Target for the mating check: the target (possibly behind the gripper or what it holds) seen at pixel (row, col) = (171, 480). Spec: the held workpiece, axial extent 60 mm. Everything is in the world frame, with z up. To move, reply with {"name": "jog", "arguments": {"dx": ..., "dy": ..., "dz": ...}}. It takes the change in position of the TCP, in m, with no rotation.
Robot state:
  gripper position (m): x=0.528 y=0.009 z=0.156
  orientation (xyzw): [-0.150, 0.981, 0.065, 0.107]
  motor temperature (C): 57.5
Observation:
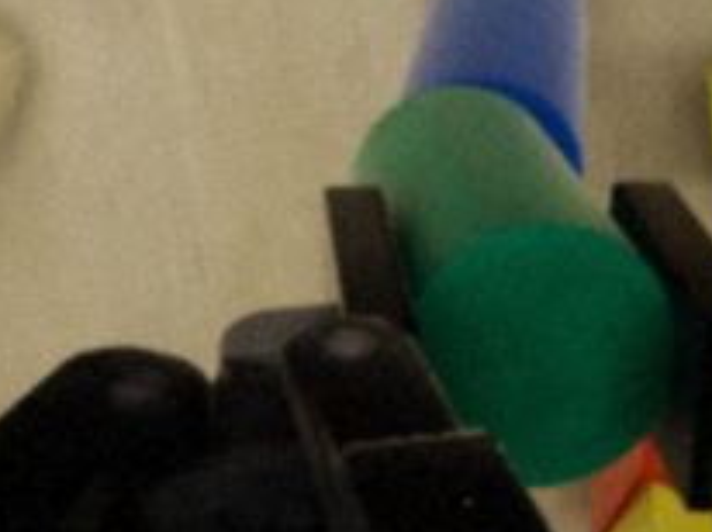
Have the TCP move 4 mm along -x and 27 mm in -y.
{"name": "jog", "arguments": {"dx": -0.004, "dy": -0.027, "dz": 0.000}}

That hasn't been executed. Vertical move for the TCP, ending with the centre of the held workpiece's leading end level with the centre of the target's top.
{"name": "jog", "arguments": {"dx": 0.000, "dy": 0.000, "dz": -0.006}}
